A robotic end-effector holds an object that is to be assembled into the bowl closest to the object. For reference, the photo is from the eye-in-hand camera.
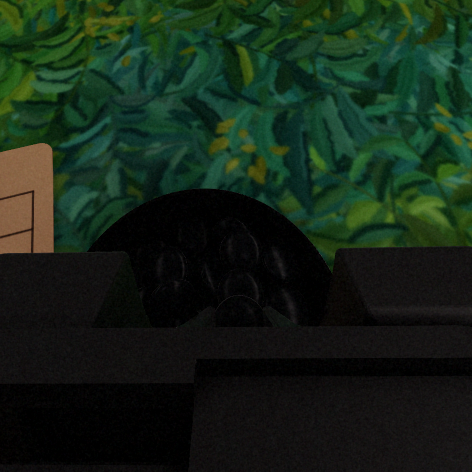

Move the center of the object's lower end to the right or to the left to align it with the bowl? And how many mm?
16.3 mm left

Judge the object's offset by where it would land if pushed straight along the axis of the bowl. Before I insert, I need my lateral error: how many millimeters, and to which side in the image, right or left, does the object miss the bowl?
16.3 mm, right

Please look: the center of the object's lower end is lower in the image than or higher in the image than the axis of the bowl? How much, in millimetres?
5.5 mm higher

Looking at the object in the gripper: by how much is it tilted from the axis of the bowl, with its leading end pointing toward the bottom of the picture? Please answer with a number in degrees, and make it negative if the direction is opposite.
8

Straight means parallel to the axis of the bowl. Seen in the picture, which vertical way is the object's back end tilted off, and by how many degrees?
Up, 8°

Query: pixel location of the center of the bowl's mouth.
[199, 342]

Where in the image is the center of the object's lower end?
[239, 327]

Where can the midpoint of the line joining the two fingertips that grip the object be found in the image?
[238, 316]

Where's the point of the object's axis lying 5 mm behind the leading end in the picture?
[239, 325]

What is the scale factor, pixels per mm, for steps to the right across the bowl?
2.4

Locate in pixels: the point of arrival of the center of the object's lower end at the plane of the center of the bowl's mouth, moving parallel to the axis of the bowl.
[238, 326]

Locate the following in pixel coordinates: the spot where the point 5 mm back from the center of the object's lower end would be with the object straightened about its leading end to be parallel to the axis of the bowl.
[240, 328]
